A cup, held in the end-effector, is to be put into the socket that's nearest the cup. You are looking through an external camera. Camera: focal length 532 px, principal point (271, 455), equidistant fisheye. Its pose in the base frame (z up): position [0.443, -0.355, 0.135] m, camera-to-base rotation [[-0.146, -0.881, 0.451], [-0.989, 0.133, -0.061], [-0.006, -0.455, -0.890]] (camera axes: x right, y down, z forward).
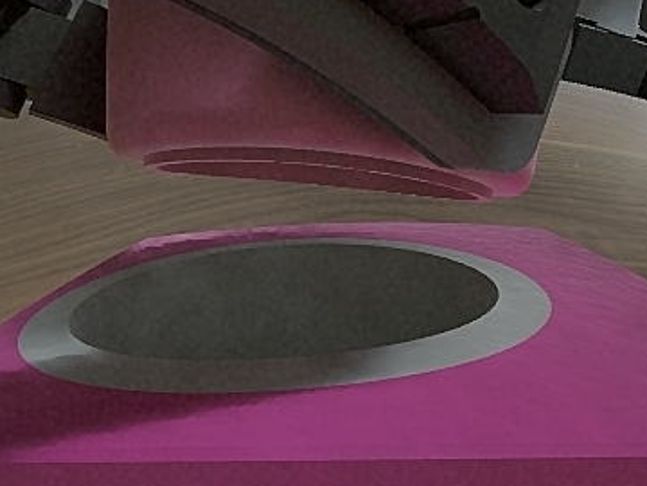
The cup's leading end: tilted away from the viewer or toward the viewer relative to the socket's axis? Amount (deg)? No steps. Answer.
5 degrees toward

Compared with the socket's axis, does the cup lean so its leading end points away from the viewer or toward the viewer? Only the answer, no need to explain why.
Toward

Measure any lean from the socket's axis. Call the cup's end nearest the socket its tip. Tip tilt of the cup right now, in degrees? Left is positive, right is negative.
+9°

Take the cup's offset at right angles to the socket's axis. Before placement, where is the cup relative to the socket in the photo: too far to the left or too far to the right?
It's too far to the right.

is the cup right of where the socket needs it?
yes

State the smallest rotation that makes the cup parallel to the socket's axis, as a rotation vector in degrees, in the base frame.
[-8, -4, 5]

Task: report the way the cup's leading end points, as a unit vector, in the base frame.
[-0.57, 0.16, -0.81]

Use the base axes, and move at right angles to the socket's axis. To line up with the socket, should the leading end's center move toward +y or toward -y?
+y

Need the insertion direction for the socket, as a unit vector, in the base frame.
[-0.52, 0.00, -0.86]
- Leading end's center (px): (317, 177)
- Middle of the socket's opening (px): (281, 280)
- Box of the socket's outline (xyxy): [67, 243, 499, 360]
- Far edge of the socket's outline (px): (284, 244)
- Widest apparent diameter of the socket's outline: 433 px
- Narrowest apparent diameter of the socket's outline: 113 px
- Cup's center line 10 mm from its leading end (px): (323, 110)
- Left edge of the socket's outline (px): (81, 301)
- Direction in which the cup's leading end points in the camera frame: [-0.07, 0.89, 0.45]
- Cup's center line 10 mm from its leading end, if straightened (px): (313, 109)
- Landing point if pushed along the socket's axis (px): (323, 277)
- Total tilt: 10 degrees
